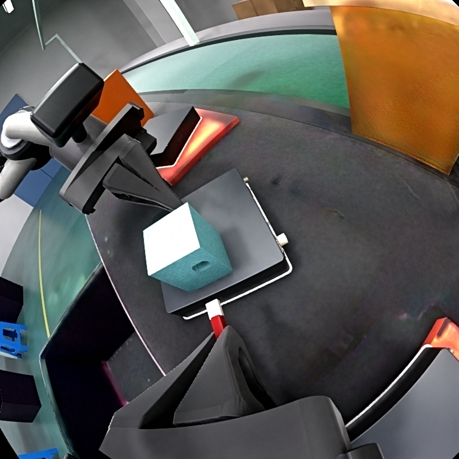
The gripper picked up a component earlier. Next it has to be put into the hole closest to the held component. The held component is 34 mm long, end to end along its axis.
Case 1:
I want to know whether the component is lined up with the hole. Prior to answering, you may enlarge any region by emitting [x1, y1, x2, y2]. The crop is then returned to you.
[150, 250, 250, 350]
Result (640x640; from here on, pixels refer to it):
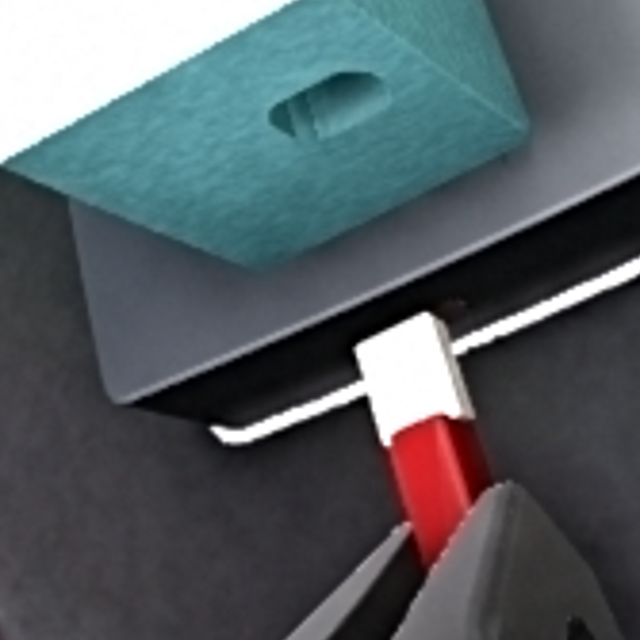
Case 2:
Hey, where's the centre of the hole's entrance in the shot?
(332, 106)
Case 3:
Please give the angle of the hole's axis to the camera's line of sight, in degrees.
62
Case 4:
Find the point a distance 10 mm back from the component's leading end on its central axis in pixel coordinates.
(429, 428)
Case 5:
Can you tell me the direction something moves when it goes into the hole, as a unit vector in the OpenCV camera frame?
[-0.31, -0.76, 0.57]
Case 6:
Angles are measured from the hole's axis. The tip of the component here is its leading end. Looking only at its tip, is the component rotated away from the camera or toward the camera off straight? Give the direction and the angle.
Away from the camera, 5°
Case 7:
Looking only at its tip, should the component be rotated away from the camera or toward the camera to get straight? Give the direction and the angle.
Toward the camera, 5°
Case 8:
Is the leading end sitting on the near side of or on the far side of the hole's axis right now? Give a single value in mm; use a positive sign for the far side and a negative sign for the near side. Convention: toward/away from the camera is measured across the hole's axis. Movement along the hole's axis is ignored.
3.9
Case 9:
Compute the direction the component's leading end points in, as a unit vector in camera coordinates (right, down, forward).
[-0.30, -0.71, 0.64]
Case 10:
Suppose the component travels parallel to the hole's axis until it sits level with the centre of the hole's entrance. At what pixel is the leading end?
(336, 124)
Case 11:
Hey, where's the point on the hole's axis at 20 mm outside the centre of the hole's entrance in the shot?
(386, 287)
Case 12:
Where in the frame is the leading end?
(400, 333)
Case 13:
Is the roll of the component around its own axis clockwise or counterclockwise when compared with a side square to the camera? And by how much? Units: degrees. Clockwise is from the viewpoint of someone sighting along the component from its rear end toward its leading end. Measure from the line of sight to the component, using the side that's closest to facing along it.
24° counterclockwise
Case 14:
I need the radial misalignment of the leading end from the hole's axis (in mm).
3.9
